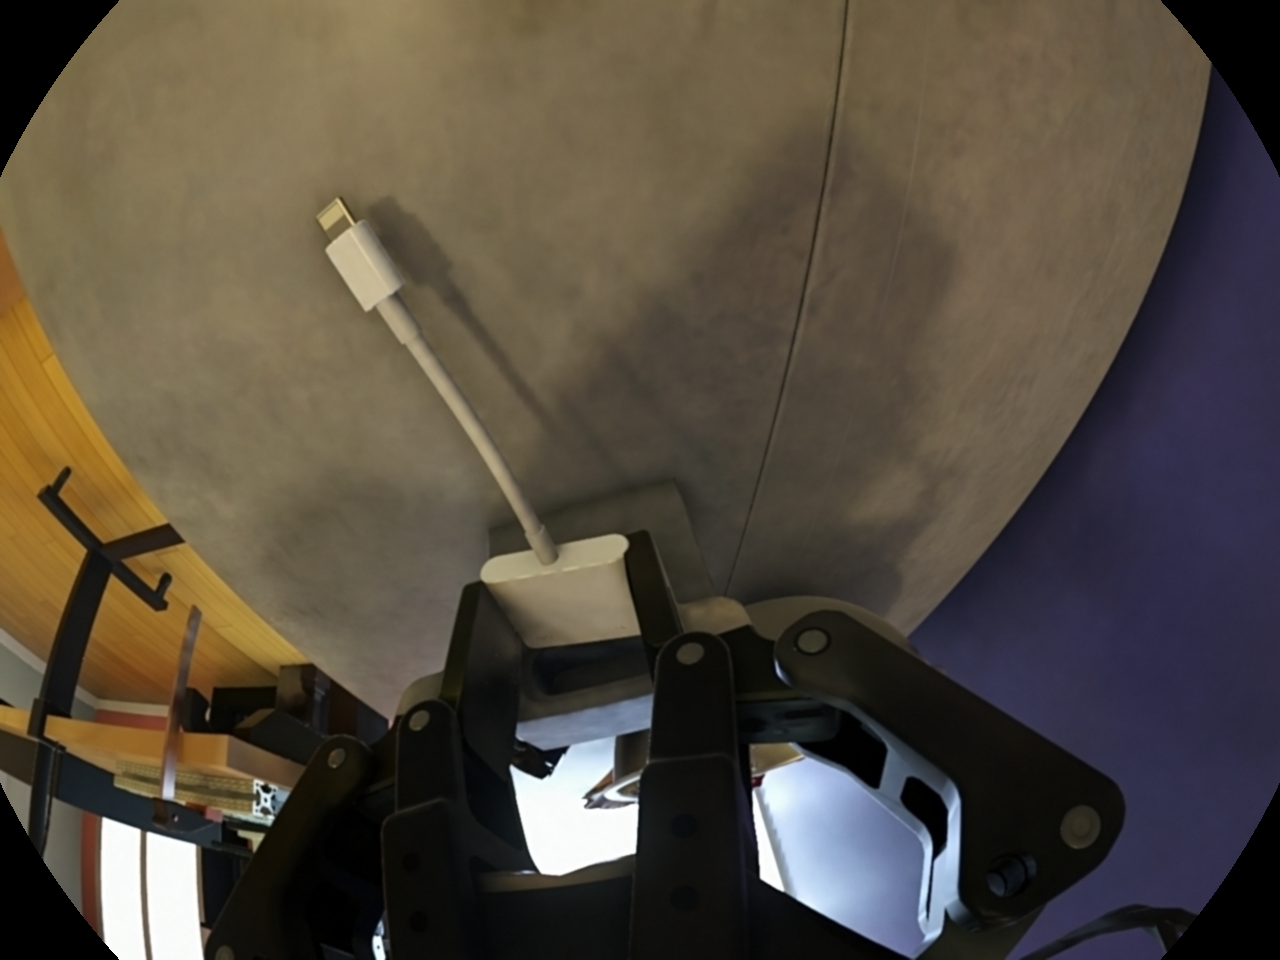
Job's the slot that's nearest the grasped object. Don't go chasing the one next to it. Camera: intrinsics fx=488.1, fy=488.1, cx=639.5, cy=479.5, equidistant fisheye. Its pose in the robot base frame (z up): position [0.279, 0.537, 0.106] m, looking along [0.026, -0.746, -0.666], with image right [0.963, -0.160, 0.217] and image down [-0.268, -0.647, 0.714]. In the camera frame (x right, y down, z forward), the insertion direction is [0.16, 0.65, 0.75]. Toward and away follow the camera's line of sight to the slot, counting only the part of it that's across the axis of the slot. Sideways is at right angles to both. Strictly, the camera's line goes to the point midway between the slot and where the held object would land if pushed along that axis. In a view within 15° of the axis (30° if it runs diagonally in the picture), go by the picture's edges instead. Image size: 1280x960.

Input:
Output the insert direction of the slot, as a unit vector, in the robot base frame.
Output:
[0.00, -1.00, 0.00]
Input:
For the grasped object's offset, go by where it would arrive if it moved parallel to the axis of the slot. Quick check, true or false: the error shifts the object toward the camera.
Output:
False
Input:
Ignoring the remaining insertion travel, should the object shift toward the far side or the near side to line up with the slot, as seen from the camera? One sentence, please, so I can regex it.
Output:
It should shift toward the near side.
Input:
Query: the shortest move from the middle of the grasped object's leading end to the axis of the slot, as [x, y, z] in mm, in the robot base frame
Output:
[1.9, 0.0, 7.1]
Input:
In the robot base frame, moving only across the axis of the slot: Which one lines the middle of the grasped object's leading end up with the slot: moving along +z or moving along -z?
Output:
+z
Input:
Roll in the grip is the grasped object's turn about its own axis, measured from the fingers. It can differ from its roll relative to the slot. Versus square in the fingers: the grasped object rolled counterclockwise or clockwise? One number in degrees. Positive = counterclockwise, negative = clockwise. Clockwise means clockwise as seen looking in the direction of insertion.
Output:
-11
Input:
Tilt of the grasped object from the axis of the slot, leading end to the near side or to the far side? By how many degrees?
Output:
14° to the near side
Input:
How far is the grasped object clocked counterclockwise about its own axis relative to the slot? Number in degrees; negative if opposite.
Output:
-11
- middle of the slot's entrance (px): (605, 659)
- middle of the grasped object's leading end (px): (589, 630)
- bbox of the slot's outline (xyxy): [531, 621, 682, 695]
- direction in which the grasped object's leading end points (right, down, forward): [0.28, 0.78, 0.57]
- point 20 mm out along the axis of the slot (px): (586, 630)
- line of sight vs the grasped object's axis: 42°
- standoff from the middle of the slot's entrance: 4.9 mm
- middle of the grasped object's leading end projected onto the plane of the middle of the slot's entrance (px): (594, 637)
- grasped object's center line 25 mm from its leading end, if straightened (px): (562, 585)
